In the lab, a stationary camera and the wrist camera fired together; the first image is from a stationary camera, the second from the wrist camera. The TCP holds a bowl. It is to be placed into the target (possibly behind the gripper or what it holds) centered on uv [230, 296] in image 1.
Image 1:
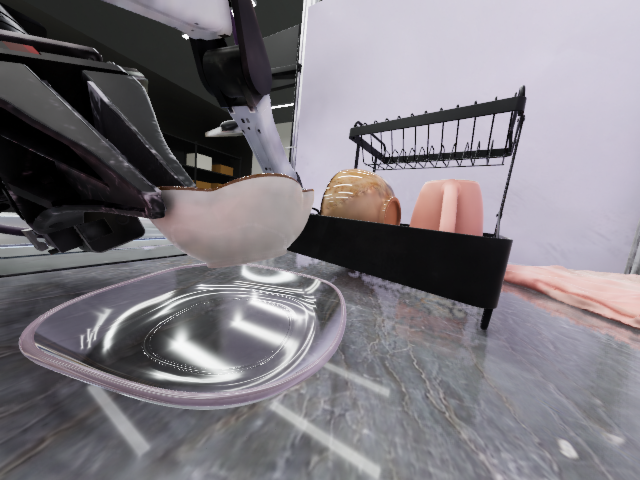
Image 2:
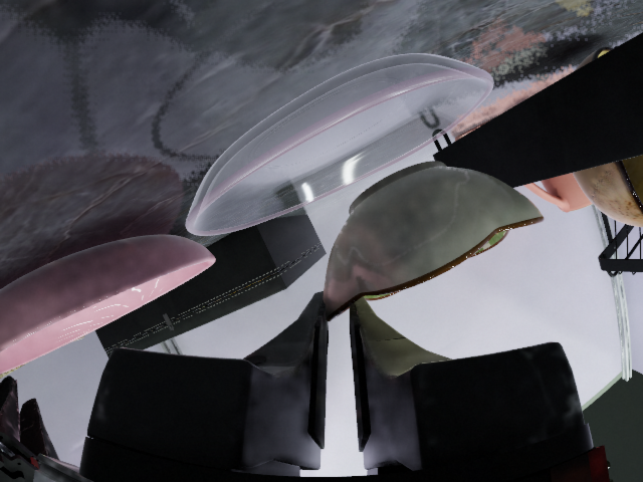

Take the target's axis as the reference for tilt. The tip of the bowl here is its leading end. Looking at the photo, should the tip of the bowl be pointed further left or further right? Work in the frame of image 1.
It should be pointed further left.
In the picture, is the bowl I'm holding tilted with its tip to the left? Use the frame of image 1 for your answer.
No
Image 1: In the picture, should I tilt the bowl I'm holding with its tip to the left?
Yes
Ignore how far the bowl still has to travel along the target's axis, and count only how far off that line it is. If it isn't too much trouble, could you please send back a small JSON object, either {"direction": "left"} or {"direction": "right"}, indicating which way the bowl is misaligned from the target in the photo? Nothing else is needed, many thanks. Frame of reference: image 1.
{"direction": "right"}
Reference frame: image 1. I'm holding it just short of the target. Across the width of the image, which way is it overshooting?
To the right.
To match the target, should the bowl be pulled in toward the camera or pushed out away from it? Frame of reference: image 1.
Pulled in
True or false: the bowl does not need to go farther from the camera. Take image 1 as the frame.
True
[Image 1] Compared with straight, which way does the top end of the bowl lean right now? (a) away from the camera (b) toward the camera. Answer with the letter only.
a
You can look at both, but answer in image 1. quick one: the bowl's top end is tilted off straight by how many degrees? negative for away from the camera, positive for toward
-10°
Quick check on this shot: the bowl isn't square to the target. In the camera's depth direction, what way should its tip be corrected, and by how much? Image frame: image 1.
Away from the camera, 10°
